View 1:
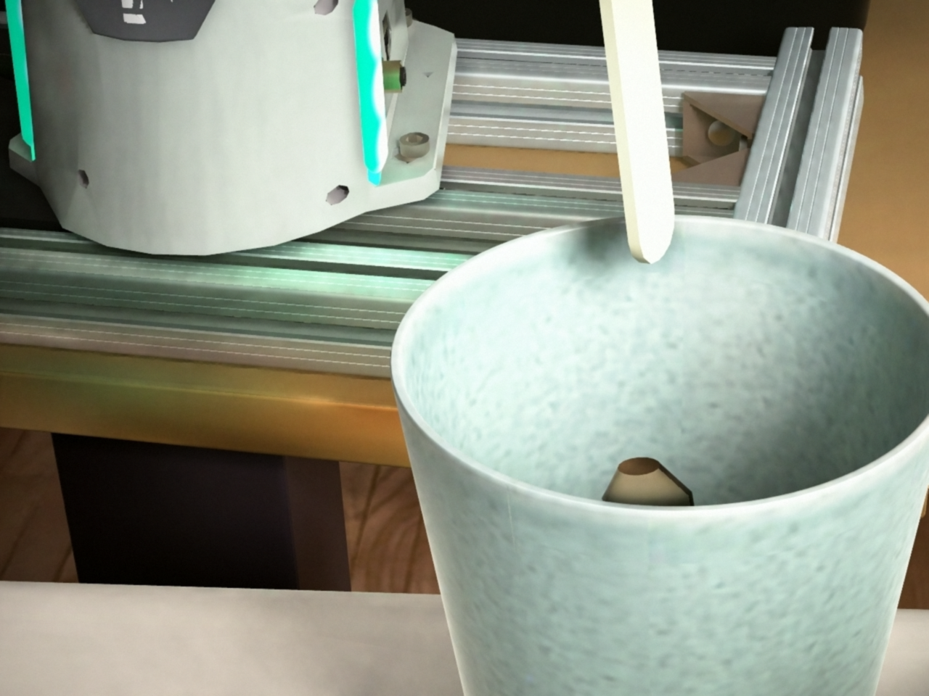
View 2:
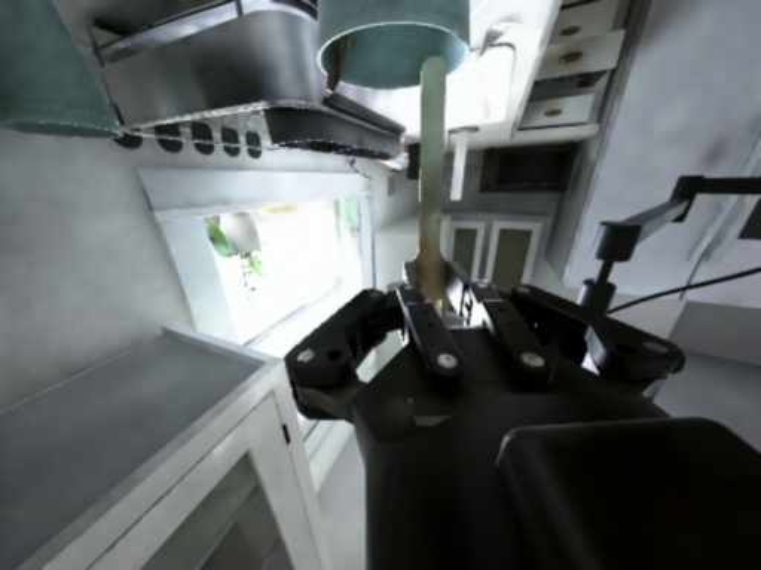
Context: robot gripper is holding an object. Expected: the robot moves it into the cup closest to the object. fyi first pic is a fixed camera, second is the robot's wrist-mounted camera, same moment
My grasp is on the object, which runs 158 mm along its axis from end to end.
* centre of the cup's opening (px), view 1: (669, 346)
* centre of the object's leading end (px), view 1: (655, 257)
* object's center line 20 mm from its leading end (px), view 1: (643, 148)
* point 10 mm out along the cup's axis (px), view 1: (669, 292)
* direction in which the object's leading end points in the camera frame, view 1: [0.14, 0.88, 0.46]
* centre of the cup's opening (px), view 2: (392, 64)
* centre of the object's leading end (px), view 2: (434, 57)
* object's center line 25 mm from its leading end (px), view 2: (432, 109)
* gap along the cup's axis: 2 mm
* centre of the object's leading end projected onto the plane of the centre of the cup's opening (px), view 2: (434, 53)
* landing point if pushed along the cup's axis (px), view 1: (655, 266)
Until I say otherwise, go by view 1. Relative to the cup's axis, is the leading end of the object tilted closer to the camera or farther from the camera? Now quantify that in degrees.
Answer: 3 deg closer
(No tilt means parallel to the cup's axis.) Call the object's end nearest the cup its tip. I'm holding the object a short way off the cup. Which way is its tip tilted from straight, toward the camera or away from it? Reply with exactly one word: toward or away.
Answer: toward
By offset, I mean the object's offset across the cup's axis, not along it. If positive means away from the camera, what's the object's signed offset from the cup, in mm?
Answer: +26 mm
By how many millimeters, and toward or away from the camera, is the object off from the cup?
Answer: 26 mm away from the camera.
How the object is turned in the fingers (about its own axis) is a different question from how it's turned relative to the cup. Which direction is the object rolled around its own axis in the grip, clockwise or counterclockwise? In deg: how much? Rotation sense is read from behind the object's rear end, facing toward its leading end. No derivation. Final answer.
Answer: 1 deg counterclockwise
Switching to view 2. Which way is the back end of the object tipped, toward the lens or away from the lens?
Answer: Toward the lens
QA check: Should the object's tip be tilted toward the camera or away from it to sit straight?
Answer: The tip should be tilted 7° toward the camera.
